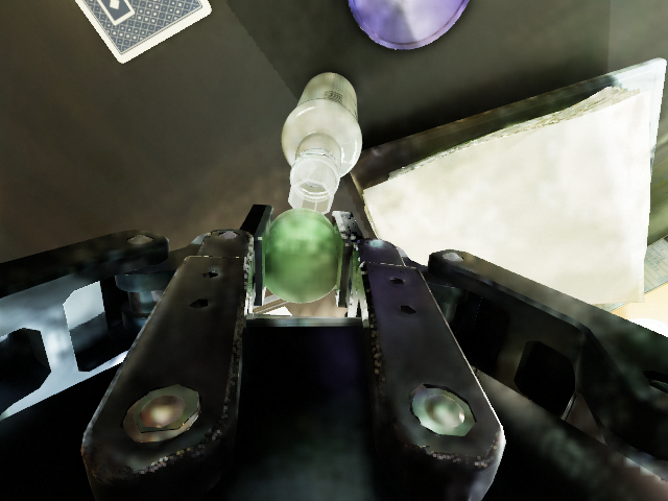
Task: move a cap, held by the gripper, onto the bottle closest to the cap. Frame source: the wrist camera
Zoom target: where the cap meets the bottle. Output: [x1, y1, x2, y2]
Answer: [230, 150, 390, 310]
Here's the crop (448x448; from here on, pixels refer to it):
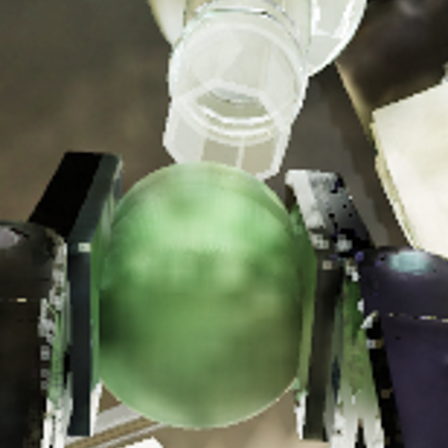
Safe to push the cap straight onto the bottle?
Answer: Not yet. Tilt the cap's rear end 5 deg to the left and 7 deg away from the viewer, pivoting on its leading end. Then slide it straight on.
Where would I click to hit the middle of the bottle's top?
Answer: (226, 137)
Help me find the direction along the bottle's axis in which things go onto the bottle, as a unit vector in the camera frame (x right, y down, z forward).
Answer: [0.04, -0.62, 0.78]
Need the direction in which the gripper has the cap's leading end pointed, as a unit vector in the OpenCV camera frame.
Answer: [-0.06, -0.53, 0.84]
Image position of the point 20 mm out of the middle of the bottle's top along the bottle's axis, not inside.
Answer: (212, 208)
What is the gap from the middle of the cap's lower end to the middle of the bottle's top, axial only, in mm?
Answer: 31
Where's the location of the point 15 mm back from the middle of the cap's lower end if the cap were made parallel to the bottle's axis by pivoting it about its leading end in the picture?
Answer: (187, 320)
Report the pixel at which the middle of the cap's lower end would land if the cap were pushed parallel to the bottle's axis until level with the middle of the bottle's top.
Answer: (225, 128)
